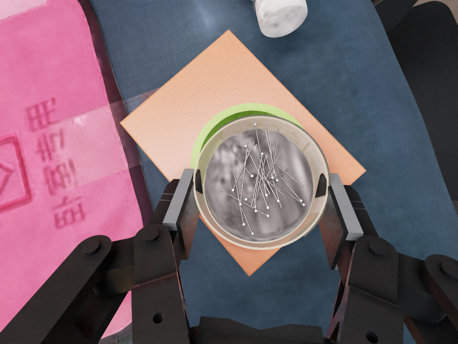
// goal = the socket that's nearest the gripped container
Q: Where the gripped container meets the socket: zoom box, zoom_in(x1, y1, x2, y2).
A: zoom_in(150, 84, 410, 344)
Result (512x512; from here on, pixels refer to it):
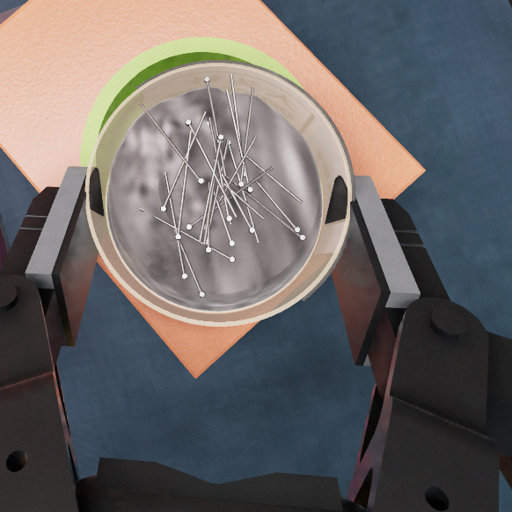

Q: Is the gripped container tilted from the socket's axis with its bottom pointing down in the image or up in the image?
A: down

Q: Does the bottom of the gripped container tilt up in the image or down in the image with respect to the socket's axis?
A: down

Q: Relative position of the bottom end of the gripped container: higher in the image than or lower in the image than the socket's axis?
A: lower

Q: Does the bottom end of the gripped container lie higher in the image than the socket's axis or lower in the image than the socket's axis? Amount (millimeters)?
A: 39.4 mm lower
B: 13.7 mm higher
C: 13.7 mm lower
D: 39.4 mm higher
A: C

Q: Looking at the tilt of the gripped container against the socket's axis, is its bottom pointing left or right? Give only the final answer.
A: right

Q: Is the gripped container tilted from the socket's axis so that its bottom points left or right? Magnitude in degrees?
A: right, 2 degrees

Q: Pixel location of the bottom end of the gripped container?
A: [212, 201]

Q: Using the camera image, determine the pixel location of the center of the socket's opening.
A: [201, 155]

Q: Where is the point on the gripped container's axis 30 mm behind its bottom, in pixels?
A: [216, 184]

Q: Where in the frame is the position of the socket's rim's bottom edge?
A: [202, 264]

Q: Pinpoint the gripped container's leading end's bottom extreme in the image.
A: [214, 314]

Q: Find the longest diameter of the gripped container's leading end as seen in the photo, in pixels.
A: 219 px

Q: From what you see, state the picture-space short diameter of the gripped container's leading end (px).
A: 216 px

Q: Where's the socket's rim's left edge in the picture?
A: [95, 156]

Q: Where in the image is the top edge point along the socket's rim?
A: [200, 51]

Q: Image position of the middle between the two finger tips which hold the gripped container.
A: [213, 206]

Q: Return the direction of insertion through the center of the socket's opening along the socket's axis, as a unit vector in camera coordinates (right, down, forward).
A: [0.05, 0.11, 0.99]

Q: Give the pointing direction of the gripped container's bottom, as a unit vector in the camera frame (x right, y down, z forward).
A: [0.08, 0.17, 0.98]

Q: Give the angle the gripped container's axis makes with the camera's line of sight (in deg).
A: 7 degrees

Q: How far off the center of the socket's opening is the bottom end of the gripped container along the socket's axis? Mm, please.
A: Unclear when looking along the axis: roughly 0 to 13 mm. A look from the side would settle it.

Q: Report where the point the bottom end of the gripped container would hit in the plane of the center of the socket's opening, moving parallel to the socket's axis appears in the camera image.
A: [210, 203]

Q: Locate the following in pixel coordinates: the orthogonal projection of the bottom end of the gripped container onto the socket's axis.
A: [202, 150]

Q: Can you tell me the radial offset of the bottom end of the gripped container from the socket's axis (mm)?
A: 13.9 mm
